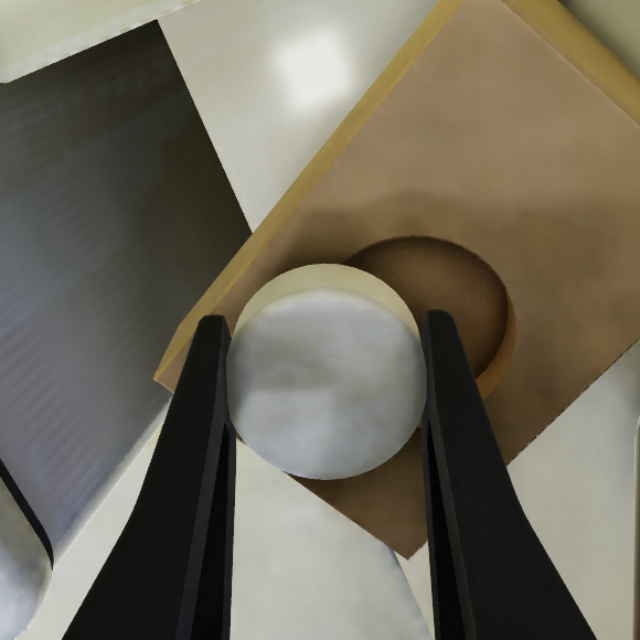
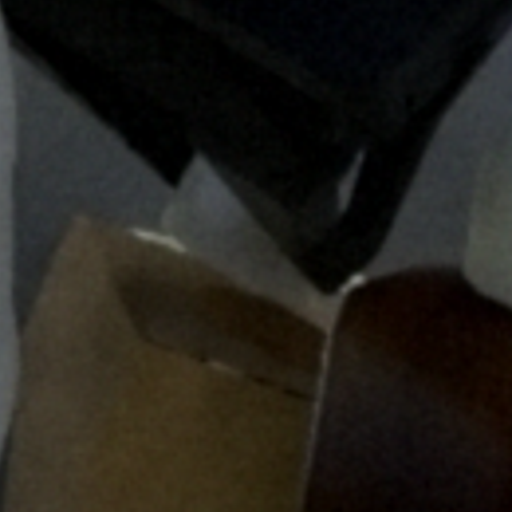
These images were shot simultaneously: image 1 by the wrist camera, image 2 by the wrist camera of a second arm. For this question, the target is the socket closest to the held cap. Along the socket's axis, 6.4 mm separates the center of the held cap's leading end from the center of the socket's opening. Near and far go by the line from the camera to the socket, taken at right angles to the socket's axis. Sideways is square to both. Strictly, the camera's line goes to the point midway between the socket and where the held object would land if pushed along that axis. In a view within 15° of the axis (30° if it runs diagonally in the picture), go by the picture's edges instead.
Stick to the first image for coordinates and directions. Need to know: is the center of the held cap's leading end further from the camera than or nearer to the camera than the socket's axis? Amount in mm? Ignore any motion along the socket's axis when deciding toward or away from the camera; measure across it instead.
further, 0.5 mm
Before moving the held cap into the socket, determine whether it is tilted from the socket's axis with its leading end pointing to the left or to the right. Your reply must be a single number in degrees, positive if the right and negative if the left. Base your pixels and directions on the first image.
-1
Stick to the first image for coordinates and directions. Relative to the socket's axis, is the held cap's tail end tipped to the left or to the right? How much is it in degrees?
right, 1 deg
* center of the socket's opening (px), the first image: (411, 336)
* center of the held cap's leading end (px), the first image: (326, 356)
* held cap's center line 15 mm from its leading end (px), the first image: (324, 389)
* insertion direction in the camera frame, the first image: [0.05, -0.39, 0.92]
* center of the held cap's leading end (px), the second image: (236, 263)
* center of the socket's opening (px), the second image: (283, 334)
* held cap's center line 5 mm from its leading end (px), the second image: (249, 238)
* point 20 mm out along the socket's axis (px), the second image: (331, 234)
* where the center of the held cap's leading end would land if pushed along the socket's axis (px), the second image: (221, 294)
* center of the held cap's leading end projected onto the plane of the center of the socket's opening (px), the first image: (327, 341)
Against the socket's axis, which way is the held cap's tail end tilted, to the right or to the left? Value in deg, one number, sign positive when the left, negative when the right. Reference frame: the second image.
-3
